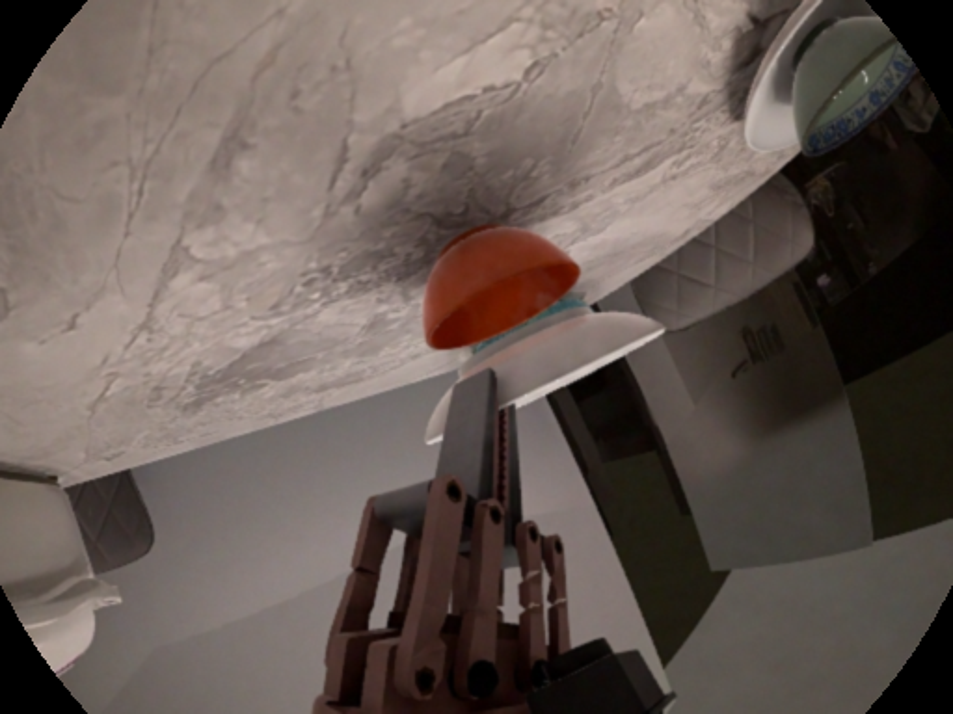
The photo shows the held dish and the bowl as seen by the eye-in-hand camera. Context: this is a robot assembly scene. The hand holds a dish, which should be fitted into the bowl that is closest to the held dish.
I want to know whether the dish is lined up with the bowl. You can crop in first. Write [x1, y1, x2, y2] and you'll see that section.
[280, 100, 660, 480]
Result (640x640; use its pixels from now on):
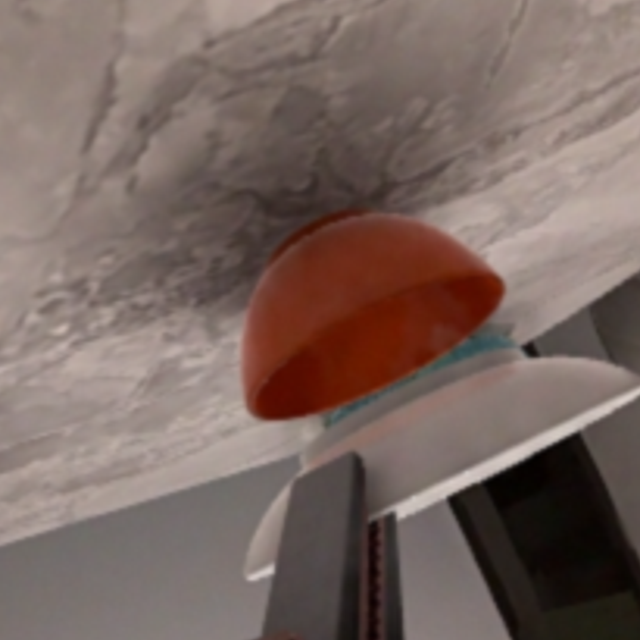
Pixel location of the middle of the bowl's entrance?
[380, 355]
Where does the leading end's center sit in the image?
[412, 408]
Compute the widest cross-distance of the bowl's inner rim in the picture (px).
271
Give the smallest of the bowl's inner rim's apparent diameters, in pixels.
74
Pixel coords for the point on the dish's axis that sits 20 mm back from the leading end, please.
[436, 459]
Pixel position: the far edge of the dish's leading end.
[419, 424]
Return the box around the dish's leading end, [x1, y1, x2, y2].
[299, 347, 520, 462]
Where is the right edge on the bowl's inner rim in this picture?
[500, 295]
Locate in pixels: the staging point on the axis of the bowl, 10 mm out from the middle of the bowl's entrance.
[391, 377]
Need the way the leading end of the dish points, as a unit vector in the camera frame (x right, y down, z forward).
[-0.41, -0.89, 0.19]
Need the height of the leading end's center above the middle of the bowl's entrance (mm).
28.7
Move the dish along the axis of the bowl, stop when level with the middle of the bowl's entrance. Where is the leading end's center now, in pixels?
[377, 339]
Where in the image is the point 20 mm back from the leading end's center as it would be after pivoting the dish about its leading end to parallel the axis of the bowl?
[436, 459]
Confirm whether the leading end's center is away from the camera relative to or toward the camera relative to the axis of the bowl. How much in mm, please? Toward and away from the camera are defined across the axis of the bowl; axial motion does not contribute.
Can't tell exactly from this view: probably between 24.0 mm toward and 4.0 mm toward. I'd look again from closer, or from another side.
